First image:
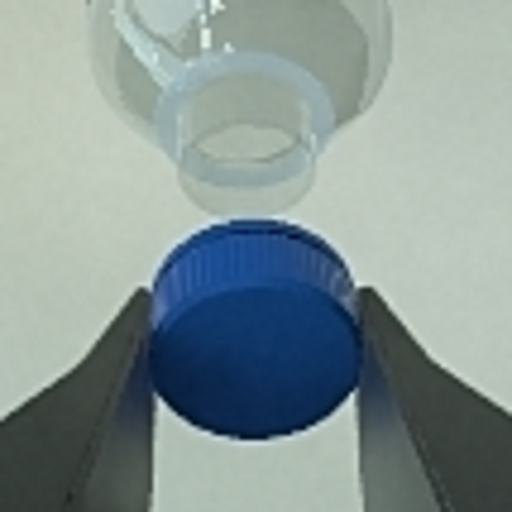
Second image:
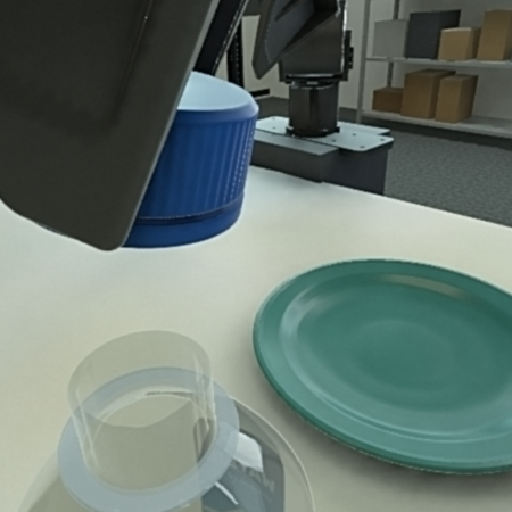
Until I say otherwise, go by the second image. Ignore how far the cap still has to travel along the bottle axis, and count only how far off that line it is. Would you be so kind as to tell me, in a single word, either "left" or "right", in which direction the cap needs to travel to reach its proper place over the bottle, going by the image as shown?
left
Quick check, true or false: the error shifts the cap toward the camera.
True
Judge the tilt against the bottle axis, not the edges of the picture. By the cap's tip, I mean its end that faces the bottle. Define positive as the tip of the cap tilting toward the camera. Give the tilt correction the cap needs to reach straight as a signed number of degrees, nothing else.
5
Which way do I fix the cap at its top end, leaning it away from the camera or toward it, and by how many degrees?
Away from the camera, 5°
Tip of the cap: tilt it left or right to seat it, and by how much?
Right by 12°
